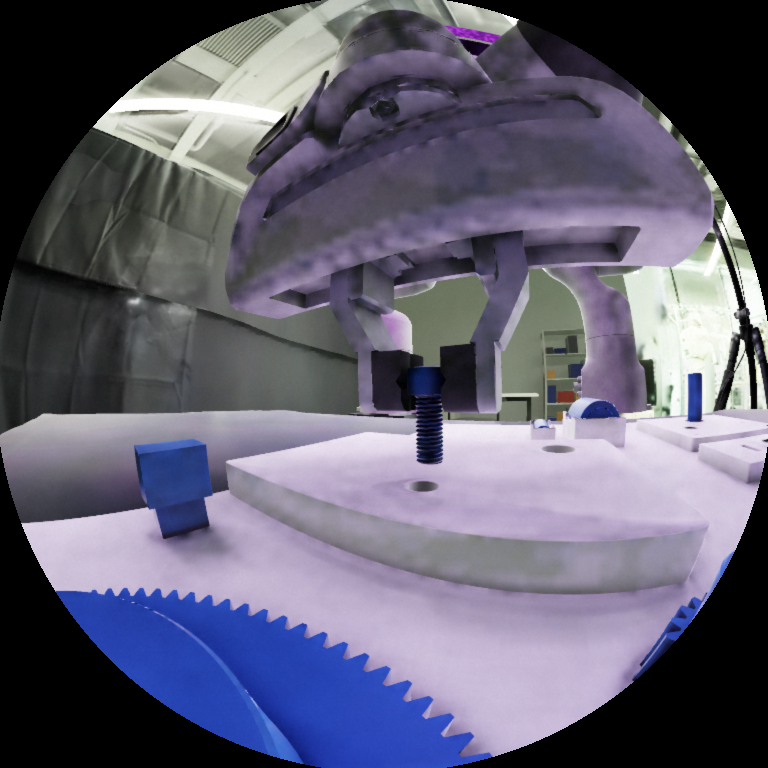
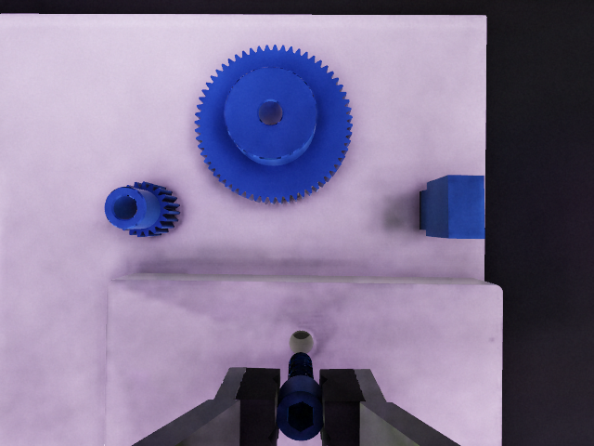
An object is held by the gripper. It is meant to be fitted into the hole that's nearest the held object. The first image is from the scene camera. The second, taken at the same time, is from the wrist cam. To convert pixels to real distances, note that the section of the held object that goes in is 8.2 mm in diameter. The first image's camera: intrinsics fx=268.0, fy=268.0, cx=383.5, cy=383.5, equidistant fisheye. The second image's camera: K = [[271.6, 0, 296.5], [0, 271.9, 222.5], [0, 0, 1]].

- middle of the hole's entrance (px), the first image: [423, 485]
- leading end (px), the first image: [429, 461]
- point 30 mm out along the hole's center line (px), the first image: [423, 383]
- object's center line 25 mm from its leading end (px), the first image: [429, 378]
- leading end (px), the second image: [300, 363]
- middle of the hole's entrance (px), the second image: [301, 342]
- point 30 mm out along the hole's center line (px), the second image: [301, 391]
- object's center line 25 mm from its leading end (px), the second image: [299, 410]
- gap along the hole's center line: 6.5 mm
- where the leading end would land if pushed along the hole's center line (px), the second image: [300, 354]
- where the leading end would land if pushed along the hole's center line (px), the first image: [429, 481]

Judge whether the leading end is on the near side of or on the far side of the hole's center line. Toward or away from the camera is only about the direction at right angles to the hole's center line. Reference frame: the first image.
far side

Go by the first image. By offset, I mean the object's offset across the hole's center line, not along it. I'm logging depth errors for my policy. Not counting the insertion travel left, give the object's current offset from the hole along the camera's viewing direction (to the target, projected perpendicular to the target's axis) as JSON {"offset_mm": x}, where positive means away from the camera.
{"offset_mm": 4.0}

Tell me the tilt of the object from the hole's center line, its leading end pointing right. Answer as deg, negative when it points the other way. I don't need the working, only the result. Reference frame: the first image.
-0.1
